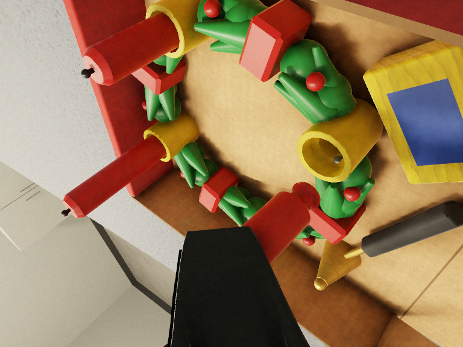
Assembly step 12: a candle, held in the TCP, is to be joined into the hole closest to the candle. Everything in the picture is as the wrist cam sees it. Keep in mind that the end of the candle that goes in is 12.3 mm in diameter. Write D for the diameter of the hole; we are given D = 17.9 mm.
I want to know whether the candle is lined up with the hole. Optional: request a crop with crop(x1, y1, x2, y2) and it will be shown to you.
crop(250, 130, 410, 290)
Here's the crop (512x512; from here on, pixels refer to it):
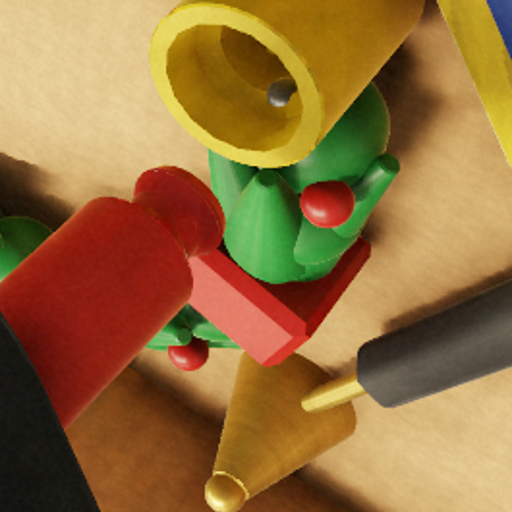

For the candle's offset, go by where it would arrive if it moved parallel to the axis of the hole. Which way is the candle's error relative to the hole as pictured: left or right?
Right

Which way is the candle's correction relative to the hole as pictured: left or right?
Left

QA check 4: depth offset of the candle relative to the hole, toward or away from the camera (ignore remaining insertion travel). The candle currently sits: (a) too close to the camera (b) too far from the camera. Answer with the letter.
b

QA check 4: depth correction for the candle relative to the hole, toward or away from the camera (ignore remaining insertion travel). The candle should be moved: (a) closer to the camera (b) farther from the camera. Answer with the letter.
a

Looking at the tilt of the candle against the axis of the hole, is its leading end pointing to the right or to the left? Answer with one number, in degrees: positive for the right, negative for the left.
3

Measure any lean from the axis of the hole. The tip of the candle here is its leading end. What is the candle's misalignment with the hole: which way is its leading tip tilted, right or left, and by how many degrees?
Right, 3 degrees

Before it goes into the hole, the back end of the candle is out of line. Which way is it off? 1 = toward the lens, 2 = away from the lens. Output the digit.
2

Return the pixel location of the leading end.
[187, 202]

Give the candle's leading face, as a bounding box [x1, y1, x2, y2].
[145, 160, 230, 244]

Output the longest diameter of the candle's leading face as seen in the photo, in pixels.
104 px

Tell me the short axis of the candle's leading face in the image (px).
59 px

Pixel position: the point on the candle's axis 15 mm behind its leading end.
[108, 279]

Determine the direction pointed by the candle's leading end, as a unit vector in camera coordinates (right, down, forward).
[0.69, -0.55, 0.47]

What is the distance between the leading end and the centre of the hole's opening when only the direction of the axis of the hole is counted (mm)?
13.6 mm

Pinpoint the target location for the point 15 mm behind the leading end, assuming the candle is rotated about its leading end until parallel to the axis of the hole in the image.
[115, 283]

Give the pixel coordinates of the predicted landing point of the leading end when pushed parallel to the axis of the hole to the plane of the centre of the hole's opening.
[245, 136]
